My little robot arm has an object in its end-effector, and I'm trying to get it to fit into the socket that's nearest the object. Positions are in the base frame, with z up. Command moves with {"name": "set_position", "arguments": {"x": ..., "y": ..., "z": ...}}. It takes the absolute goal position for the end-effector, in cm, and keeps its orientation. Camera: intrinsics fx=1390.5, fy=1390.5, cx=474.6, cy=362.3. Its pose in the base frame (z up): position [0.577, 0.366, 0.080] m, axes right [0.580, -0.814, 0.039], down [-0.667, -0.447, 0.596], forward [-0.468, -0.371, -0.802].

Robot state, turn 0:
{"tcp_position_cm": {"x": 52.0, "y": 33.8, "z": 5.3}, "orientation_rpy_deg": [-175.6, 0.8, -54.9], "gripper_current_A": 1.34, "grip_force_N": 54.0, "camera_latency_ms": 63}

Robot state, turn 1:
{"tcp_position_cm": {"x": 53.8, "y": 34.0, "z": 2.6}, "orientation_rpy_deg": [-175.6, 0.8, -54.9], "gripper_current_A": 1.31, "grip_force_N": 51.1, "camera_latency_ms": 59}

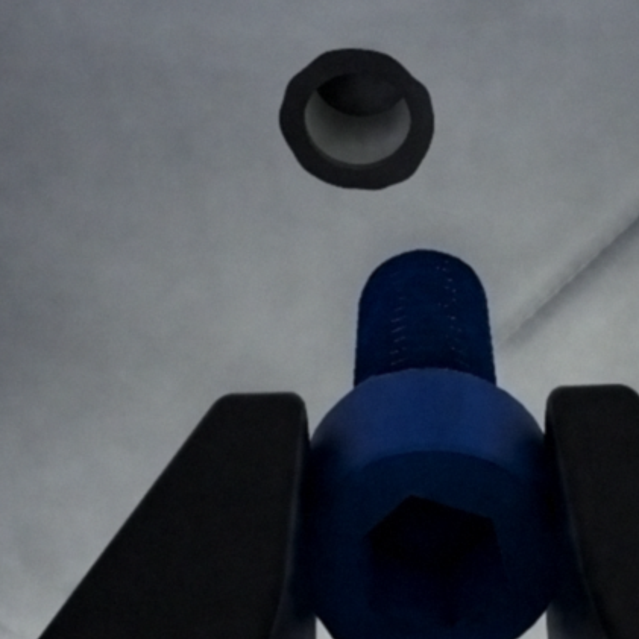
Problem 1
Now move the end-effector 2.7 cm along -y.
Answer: {"name": "set_position", "arguments": {"x": 53.8, "y": 31.3, "z": 2.6}}
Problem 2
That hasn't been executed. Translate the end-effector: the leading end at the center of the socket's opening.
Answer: {"name": "set_position", "arguments": {"x": 53.4, "y": 34.3, "z": -0.3}}
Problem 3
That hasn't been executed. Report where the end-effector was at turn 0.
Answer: {"x": 52.0, "y": 33.8, "z": 5.3}
